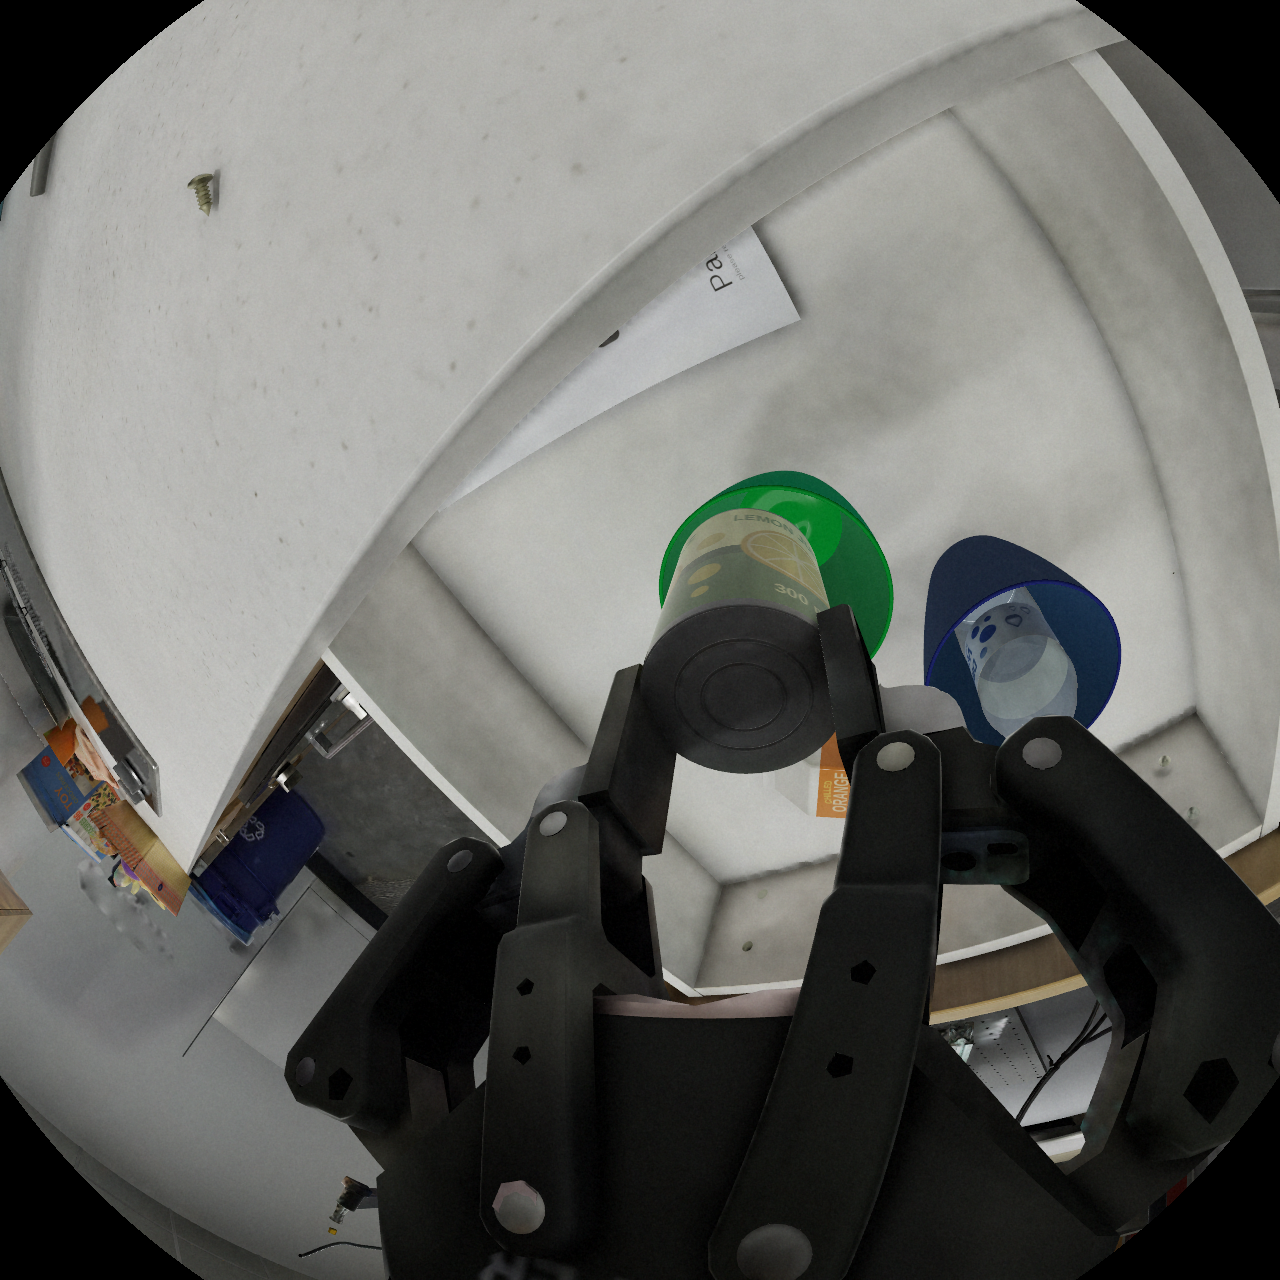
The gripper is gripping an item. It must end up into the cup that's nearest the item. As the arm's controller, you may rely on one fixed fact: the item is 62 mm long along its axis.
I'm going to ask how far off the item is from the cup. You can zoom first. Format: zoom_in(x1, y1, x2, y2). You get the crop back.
zoom_in(390, 290, 930, 830)
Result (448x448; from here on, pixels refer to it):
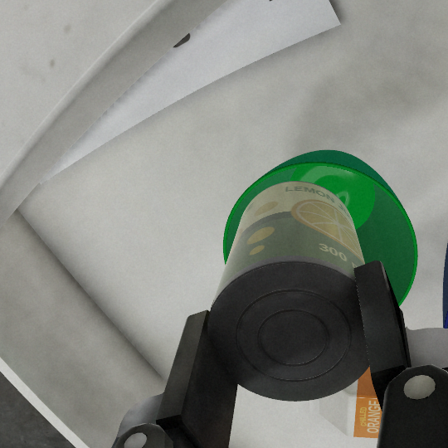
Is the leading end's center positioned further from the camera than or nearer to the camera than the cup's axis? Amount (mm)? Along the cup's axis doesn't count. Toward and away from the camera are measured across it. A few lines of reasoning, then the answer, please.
Leading end at [296, 235], cup at [318, 259]
Gap along the axis ≈ 7.5 mm
Pushed straight in, it lands at [299, 227]
Its miss has a component of 25.9 px nearer to the camera
Scale that way ≈ 2.35 px/mm
Offset = 25.9 / 2.35 = 11.0 mm
Answer: nearer, 11.0 mm
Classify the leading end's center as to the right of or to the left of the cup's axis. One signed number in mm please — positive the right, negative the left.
-10.2
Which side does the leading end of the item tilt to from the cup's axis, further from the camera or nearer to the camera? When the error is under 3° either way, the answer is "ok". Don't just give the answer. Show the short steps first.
If it were straight, the item would be seen about 25° from end-on
It's seen about 24° from end-on
Its tail end leans 25 - 24 = 1° nearer to the camera, so its leading end points further from the camera
Answer: ok
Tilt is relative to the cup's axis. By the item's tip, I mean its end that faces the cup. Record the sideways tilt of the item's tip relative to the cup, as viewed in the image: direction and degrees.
Left, 7°
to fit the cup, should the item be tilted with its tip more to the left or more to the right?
right
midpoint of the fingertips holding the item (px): [294, 316]
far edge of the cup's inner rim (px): [296, 333]
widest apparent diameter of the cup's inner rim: 189 px
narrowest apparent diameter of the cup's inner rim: 169 px
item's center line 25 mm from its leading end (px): [296, 268]
